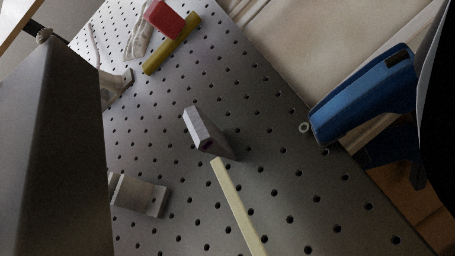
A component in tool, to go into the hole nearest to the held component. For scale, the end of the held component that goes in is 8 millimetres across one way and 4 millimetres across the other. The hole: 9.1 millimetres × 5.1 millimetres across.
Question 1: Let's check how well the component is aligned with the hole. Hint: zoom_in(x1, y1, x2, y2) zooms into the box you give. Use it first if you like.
zoom_in(150, 110, 250, 210)
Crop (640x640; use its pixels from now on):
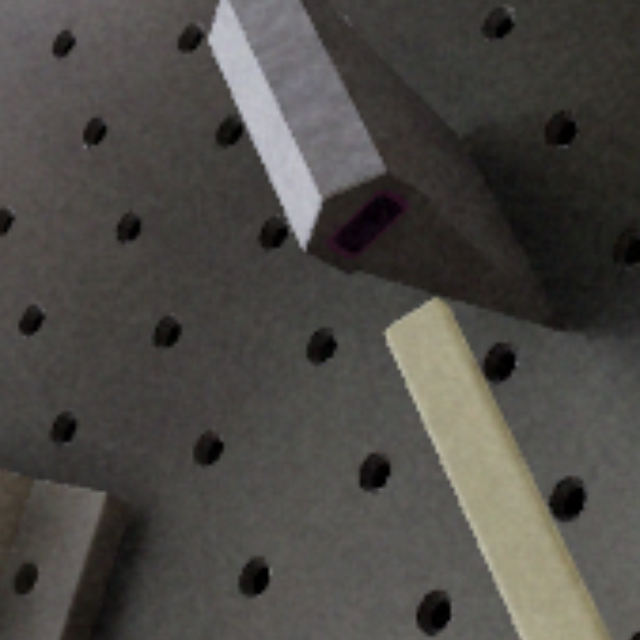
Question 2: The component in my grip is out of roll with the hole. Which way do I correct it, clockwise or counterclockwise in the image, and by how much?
Counterclockwise, by 15°.
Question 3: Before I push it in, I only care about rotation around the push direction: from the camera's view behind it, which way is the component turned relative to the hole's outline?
Clockwise
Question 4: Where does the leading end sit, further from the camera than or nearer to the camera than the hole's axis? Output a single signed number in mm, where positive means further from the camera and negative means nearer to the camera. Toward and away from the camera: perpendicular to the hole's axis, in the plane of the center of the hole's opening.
-5.2
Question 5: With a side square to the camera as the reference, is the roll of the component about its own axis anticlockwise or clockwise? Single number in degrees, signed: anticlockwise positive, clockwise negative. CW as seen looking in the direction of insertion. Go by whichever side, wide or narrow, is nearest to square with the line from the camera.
11
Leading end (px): (416, 318)
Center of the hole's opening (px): (368, 224)
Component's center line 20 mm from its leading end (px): (475, 444)
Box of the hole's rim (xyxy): [330, 193, 406, 255]
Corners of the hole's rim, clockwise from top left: (330, 241), (380, 193), (406, 207), (356, 255)
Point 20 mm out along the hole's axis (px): (423, 337)
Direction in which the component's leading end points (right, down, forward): [-0.35, -0.63, 0.69]
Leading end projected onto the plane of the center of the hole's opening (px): (357, 198)
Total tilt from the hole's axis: 1°
